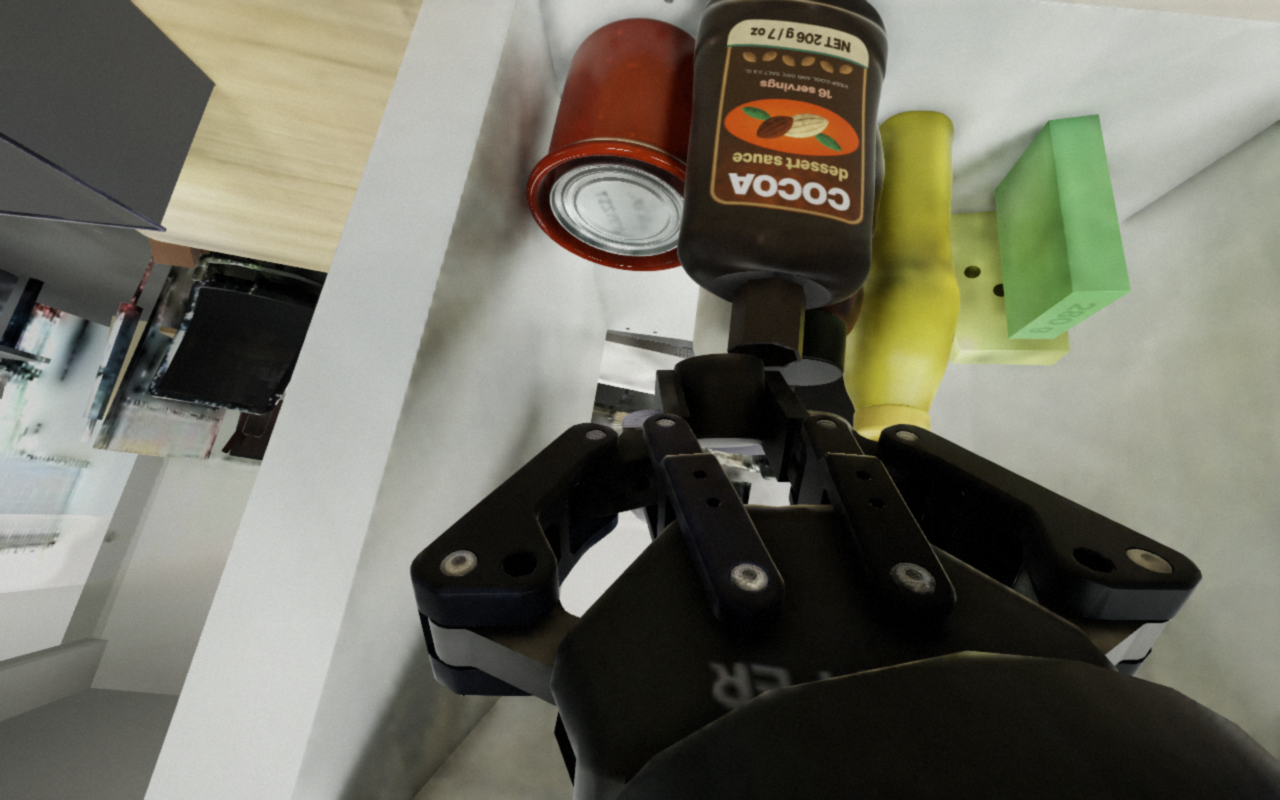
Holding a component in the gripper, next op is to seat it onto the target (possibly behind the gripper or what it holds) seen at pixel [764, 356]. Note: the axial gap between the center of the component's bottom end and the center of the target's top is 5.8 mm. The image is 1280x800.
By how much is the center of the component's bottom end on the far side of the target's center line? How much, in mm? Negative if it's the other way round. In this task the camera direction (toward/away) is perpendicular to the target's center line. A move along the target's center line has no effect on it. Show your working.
Leading end at [718, 365], target at [764, 356]
Gap along the axis ≈ 5.8 mm
Pushed straight on, it lands at [720, 349]
Its miss has a component of 2.7 px closer to the camera
Scale that way ≈ 1.07 px/mm
Offset = 2.7 / 1.07 = 2.5 mm
Answer: -2.5
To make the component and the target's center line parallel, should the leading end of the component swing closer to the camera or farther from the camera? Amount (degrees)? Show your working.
If it were straight, the component would be seen about 70° from end-on
It's seen about 75° from end-on
Its tail end leans 75 - 70 = 5° farther from the camera, so its leading end points closer to the camera
Answer: farther, 5°
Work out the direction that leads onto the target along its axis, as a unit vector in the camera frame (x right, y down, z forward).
[0.15, -0.96, 0.25]
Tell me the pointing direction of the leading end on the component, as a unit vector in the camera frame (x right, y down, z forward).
[0.01, -0.98, 0.20]
